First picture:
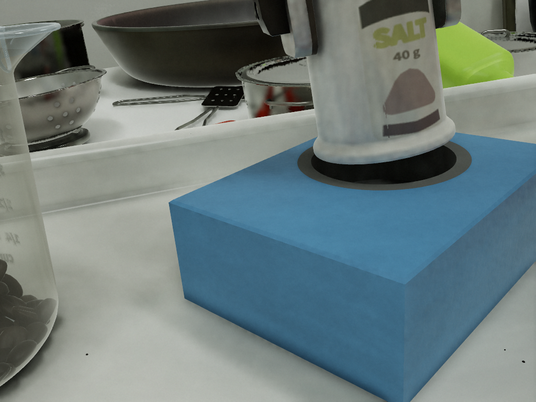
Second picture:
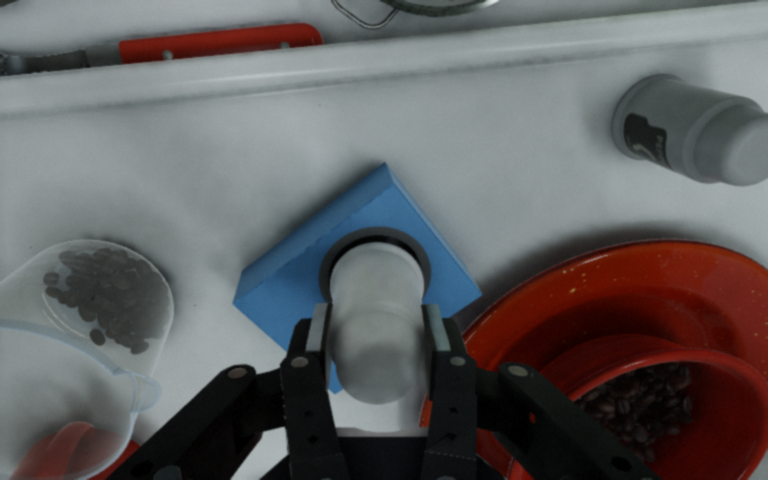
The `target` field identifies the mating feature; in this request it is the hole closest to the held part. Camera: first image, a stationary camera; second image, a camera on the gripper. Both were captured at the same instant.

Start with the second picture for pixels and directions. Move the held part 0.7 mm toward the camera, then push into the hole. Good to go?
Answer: Not yet. Tilt the held part's tail end 5 deg right and 6 deg away from the camera, pivoting on its leading end. Then make that move, and push it straight in.
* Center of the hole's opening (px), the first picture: (382, 157)
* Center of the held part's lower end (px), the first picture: (383, 142)
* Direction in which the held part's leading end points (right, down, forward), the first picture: [0.20, 0.92, 0.33]
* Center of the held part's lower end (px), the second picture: (377, 284)
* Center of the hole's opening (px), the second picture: (375, 278)
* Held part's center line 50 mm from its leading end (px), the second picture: (377, 341)
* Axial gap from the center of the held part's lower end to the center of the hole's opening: 5.3 mm
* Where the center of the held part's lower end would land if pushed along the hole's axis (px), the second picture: (375, 279)
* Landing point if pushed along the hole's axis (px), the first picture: (383, 158)
